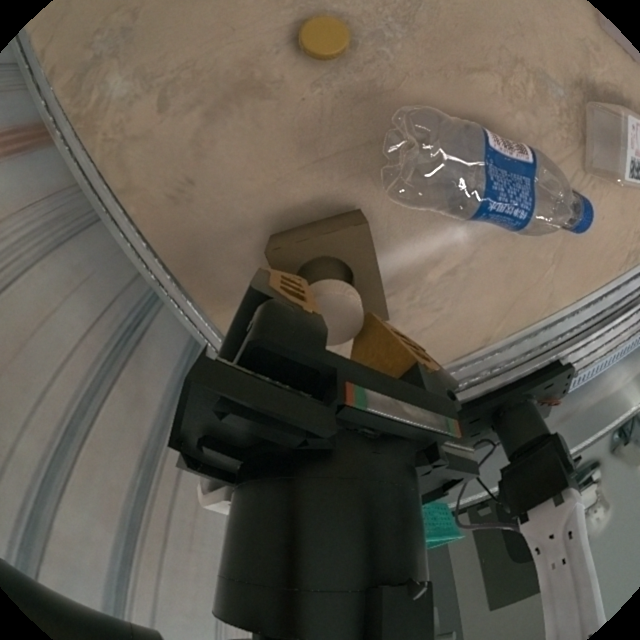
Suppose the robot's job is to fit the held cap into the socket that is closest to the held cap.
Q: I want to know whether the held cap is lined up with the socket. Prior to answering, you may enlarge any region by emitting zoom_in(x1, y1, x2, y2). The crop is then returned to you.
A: zoom_in(270, 210, 410, 350)
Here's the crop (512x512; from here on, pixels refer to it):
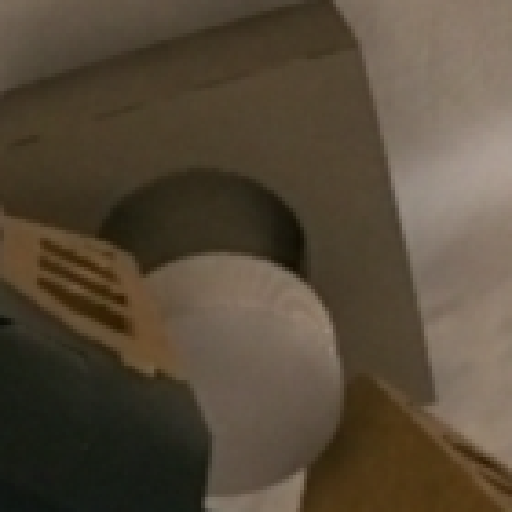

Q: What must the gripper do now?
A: Move the held cap 1.5 mm left and 4.5 mm to the near side. Then push it straight in.
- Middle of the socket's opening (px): [200, 269]
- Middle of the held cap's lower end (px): [218, 356]
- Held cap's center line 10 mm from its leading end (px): [221, 394]
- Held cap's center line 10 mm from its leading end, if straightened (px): [222, 394]
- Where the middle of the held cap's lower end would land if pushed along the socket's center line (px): [212, 291]
